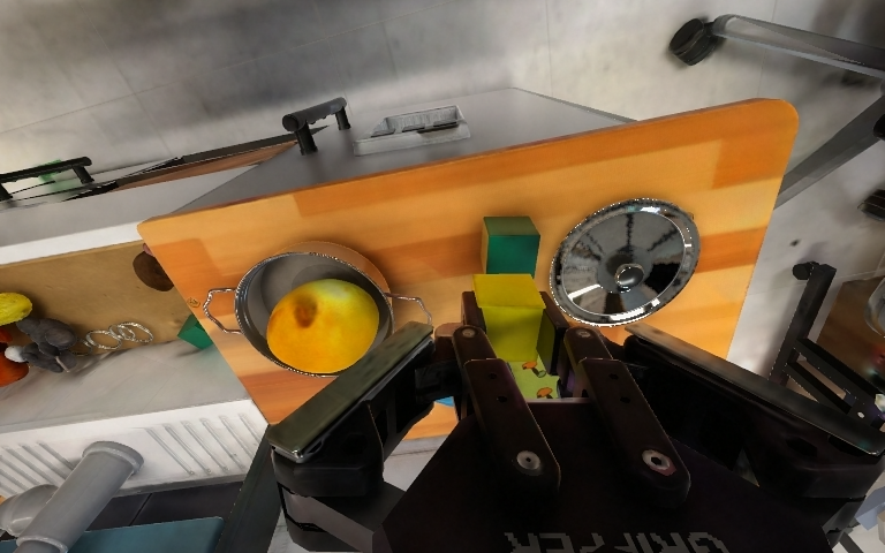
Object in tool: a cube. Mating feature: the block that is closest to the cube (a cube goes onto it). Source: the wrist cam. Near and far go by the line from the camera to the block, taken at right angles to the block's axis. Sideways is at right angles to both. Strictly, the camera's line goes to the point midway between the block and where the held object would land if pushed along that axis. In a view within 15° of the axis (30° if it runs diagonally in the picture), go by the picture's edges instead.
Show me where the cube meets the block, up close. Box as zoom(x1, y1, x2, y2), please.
zoom(400, 220, 590, 410)
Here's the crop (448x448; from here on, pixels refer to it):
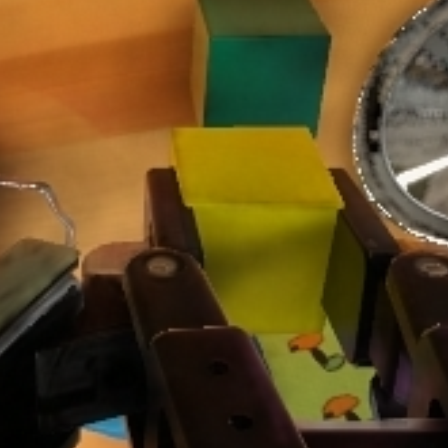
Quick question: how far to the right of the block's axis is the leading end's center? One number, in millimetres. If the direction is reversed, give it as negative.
-13
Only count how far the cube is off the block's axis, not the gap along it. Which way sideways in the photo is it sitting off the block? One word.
left
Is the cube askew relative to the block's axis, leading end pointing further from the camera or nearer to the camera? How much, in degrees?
Further, 1 degree
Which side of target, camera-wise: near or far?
Far.
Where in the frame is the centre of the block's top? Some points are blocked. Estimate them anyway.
[265, 91]
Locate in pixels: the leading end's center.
[234, 188]
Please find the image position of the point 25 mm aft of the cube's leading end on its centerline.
[253, 261]
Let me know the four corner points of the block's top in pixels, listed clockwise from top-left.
[209, 35], [334, 34], [316, 143], [200, 144]
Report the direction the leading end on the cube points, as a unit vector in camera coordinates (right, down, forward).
[-0.01, -0.49, 0.87]
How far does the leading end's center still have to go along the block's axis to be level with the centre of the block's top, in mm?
32 mm
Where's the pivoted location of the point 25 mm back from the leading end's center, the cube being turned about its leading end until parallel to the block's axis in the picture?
[254, 263]
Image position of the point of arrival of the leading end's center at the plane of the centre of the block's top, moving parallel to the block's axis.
[214, 116]
